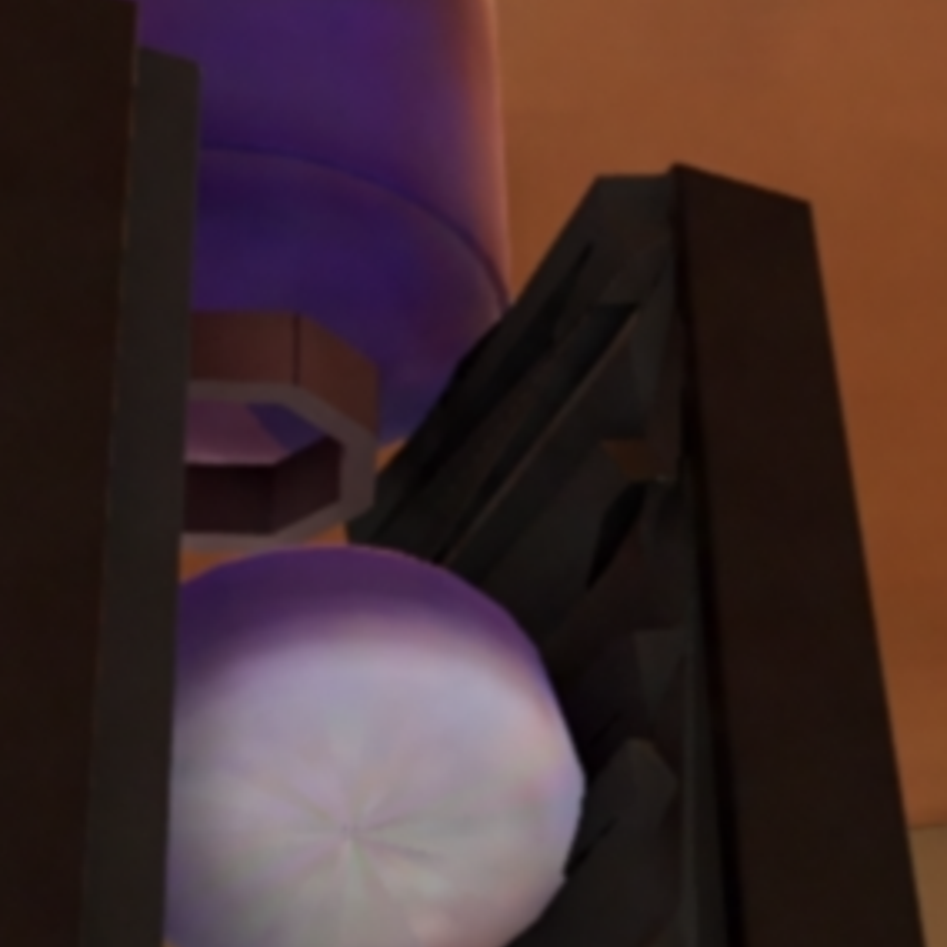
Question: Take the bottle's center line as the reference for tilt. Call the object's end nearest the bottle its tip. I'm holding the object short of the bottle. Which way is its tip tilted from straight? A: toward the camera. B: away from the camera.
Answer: B
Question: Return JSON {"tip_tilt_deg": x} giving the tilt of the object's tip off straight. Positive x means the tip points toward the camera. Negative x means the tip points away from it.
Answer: {"tip_tilt_deg": -21}
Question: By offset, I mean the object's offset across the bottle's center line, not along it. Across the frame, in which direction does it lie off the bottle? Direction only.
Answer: right
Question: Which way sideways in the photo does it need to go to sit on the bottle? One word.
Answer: left
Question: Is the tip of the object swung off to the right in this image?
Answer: No.
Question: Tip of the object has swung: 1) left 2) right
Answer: 1
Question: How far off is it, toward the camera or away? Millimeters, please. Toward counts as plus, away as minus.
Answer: +10.0 mm
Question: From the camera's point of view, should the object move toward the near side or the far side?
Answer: Toward the far side.
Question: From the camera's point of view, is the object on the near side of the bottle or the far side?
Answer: The near side.
